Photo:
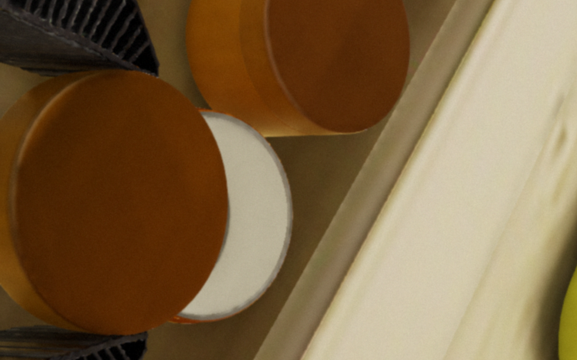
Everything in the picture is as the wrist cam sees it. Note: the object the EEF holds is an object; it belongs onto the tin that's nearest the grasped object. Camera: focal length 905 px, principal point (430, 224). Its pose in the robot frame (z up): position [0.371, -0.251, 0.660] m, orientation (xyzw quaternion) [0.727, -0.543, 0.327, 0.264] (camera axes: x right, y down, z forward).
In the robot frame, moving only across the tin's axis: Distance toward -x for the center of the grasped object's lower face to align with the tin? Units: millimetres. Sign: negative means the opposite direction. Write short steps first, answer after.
Move toward the bottom of the picture ≈ 2.3 mm, along [-0.97, -0.26, 0.00]
Move away from the viewer ≈ 33.6 mm, along [0.26, -0.97, 0.00]
x: 2.3 × -0.97 + 33.6 × 0.26 = 6.5 mm
Final answer: -6.5
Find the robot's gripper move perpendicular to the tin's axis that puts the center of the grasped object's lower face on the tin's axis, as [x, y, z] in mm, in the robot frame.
[6.4, -33.0, 0.0]
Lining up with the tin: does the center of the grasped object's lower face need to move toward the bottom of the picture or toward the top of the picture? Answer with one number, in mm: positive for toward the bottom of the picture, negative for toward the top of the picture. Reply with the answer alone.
2.3
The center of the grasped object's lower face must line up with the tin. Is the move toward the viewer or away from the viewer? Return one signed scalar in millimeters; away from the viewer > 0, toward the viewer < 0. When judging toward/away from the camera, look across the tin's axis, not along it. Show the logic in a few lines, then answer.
Leading end at (97, 202), tin at (213, 216)
Gap along the axis ≈ 7.2 mm
Pushed straight on, it lands at (79, 201)
Its miss has a component of 133.9 px toward the viewer
Scale that way ≈ 3.99 px/mm
Offset = 133.9 / 3.99 = 33.6 mm
Final answer: 33.6
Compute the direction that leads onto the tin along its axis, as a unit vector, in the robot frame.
[0.00, 0.00, -1.00]
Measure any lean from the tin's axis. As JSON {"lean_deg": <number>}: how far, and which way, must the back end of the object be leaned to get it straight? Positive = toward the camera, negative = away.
{"lean_deg": 8}
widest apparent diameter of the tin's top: 213 px
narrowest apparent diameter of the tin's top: 176 px
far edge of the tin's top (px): (294, 218)
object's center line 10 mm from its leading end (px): (130, 203)
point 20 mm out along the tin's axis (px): (268, 218)
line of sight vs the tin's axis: 36°
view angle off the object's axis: 38°
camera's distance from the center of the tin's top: 21.9 cm
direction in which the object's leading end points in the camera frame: [-0.85, -0.03, 0.53]
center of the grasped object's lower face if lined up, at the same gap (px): (232, 216)
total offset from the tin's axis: 33.6 mm
